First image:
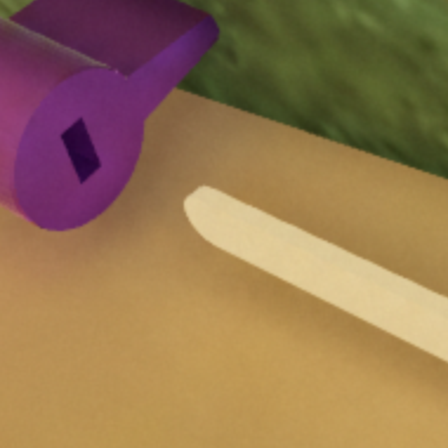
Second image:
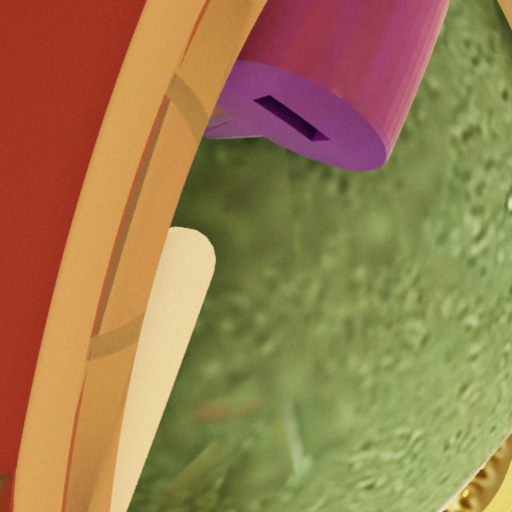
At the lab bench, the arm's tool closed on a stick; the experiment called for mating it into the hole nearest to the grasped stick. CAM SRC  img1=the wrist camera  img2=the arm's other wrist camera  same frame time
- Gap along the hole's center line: 13 mm
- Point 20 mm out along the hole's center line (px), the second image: [192, 321]
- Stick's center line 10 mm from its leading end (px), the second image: [154, 337]
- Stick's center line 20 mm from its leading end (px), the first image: [336, 276]
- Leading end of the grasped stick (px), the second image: [191, 229]
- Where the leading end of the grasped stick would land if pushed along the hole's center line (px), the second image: [253, 102]
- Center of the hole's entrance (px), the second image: [292, 119]
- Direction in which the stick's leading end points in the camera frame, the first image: [-0.69, -0.33, 0.64]
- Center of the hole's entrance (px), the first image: [81, 150]
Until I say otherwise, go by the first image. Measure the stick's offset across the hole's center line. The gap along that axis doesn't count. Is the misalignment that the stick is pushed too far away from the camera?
Yes
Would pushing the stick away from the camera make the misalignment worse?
Yes
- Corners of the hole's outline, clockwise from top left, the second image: [252, 100], [269, 95], [331, 140], [311, 141]
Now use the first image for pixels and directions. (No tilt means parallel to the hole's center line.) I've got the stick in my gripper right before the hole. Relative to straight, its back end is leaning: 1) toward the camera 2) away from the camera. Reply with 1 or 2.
1
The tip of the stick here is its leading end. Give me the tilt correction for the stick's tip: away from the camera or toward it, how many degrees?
Toward the camera, 7°
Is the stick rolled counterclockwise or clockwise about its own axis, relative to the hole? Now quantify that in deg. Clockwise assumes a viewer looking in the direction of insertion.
3° clockwise
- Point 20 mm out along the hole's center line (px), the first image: [225, 224]
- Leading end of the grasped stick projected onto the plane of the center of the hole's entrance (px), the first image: [103, 161]
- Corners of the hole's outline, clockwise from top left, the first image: [60, 135], [81, 116], [101, 165], [81, 184]
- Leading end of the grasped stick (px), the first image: [192, 206]
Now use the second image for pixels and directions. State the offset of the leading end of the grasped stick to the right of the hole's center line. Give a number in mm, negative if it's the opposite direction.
-4
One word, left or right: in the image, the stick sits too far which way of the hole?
left
